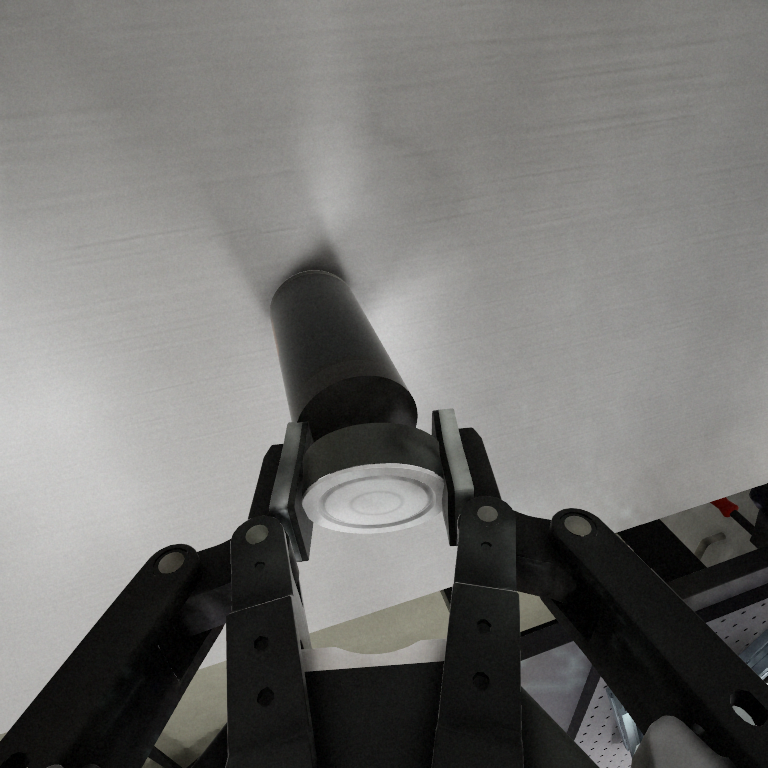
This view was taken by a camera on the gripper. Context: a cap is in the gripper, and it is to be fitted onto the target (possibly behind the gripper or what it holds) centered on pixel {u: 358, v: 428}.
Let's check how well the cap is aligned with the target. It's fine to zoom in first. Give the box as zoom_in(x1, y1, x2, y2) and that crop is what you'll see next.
zoom_in(220, 330, 520, 630)
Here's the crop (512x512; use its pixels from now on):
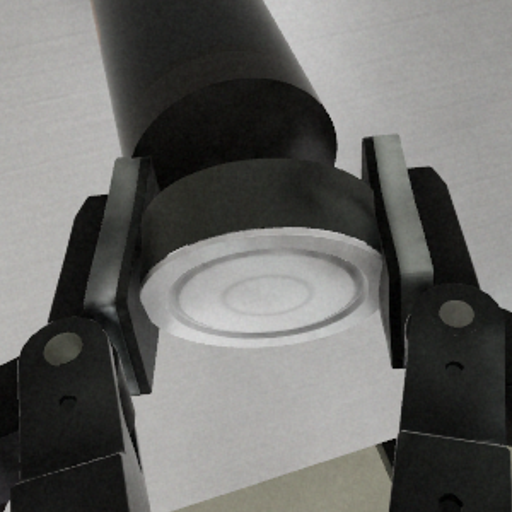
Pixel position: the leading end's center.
[262, 226]
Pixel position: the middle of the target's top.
[236, 168]
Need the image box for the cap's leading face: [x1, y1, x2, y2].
[142, 158, 380, 280]
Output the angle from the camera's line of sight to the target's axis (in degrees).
41.5
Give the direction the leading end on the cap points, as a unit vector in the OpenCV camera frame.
[-0.08, -0.77, 0.63]
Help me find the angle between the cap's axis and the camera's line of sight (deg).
60.2
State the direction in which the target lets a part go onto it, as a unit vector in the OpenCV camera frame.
[-0.28, -0.55, 0.79]
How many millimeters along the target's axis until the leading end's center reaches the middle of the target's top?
18.0 mm
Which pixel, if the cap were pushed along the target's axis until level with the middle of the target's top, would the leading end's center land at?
[237, 161]
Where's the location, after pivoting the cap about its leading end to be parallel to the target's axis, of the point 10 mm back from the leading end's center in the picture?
[278, 268]
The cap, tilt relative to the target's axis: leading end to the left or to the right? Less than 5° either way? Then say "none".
Right
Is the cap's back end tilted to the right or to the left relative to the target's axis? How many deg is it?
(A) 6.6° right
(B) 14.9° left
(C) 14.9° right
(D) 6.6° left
B
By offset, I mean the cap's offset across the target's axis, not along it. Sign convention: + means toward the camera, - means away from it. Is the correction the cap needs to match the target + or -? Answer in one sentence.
The correction is -.
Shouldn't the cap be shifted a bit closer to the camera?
No
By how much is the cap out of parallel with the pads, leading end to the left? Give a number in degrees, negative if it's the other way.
+1.0
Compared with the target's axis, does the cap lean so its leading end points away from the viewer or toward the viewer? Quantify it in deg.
13.2° toward
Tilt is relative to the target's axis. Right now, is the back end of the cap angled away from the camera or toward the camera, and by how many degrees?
Away from the camera, 13.2 degrees
